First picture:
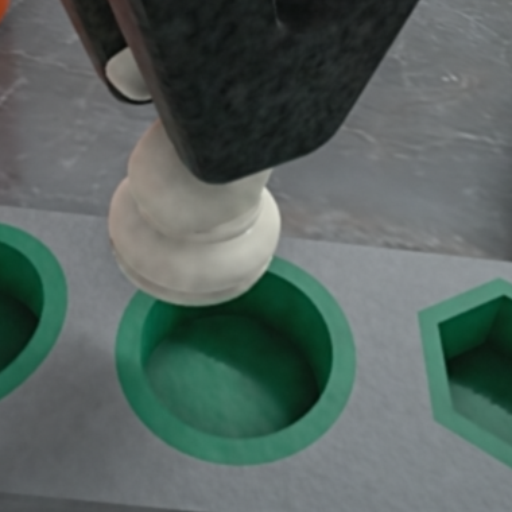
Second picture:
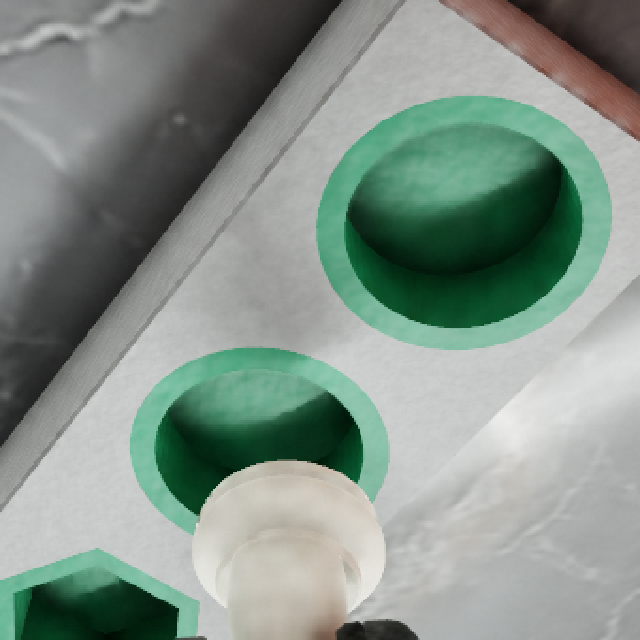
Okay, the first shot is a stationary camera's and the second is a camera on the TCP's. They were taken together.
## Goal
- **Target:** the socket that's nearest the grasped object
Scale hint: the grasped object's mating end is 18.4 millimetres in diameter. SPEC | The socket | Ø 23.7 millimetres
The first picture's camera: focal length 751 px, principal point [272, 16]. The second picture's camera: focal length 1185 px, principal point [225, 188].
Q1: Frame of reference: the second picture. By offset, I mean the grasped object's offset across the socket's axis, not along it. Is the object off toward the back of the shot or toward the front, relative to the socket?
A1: Toward the front
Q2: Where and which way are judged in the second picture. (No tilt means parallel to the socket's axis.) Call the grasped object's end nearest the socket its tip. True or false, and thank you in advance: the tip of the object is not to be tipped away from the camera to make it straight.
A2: False
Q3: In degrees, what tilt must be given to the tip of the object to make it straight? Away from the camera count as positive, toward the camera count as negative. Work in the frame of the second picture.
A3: +4°
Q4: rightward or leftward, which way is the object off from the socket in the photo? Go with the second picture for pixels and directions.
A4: rightward
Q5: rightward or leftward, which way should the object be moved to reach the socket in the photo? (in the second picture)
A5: leftward
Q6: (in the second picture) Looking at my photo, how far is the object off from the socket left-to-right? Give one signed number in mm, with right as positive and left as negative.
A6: +3.3 mm
